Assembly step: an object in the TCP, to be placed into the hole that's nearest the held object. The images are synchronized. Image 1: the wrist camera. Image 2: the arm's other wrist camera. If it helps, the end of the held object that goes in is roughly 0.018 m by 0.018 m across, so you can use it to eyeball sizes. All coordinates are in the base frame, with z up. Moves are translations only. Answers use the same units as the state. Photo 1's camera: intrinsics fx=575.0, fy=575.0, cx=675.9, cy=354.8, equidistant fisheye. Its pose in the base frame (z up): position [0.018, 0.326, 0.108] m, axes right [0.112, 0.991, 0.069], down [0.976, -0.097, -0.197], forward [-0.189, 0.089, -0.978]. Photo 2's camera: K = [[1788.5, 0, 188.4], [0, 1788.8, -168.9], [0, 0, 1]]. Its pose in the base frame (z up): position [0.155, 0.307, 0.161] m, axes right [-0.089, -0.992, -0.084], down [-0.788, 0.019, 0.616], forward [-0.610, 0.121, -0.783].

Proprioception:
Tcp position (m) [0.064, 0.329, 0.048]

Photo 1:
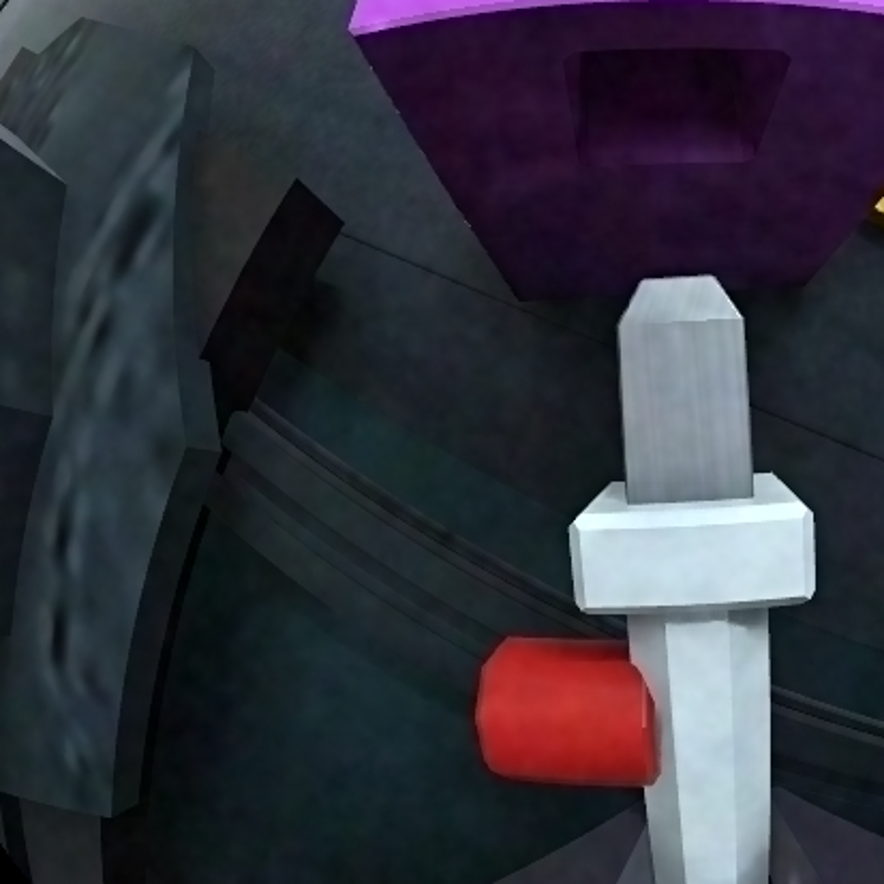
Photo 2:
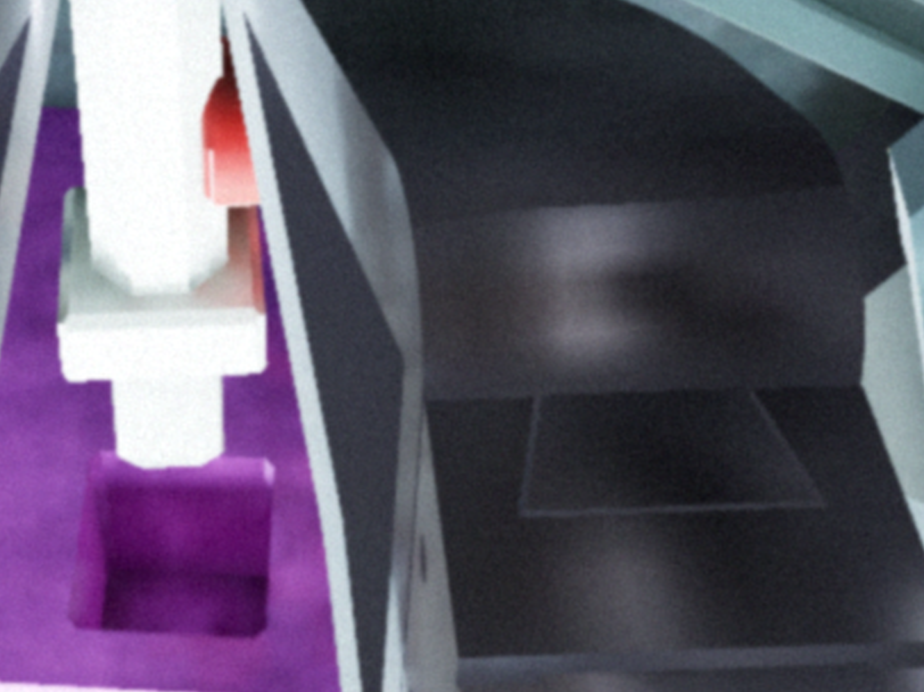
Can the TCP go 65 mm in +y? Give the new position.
[0.064, 0.394, 0.048]
